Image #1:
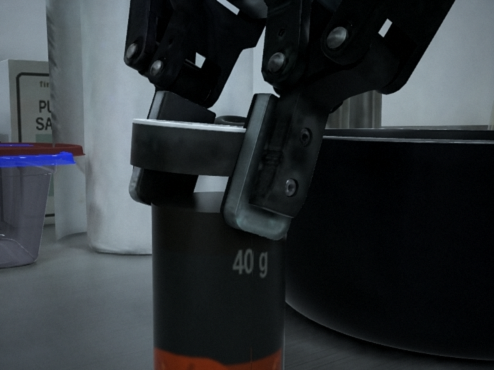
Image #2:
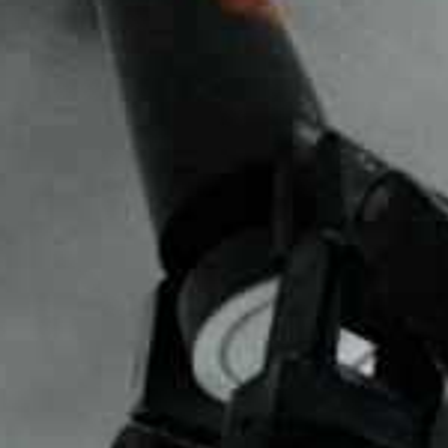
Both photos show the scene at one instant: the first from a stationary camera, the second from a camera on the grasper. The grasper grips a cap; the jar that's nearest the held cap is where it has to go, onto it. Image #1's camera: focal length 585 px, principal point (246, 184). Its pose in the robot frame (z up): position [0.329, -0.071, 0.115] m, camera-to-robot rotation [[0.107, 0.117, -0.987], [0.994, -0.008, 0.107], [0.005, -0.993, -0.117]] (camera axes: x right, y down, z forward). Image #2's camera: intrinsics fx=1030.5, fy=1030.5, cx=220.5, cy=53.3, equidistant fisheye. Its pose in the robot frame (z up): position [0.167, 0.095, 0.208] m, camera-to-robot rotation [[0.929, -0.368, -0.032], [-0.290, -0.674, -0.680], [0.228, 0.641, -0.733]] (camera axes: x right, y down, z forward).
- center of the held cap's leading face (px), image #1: (199, 168)
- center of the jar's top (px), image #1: (219, 200)
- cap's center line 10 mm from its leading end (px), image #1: (202, 134)
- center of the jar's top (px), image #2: (263, 235)
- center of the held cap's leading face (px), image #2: (285, 290)
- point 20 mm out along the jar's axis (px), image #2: (292, 319)
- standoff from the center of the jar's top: 0.0097 m
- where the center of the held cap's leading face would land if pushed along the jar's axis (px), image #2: (272, 251)
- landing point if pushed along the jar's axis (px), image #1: (199, 200)
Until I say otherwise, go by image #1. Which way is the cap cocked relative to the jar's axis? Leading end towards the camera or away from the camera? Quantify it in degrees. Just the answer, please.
0°
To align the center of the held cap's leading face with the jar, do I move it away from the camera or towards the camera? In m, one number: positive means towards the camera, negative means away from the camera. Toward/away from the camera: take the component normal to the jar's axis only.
-0.0004
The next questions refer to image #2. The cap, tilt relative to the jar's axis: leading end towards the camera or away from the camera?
away
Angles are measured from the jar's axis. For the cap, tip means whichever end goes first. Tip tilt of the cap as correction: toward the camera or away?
As correction, the tip should be tilted 4° toward the camera.
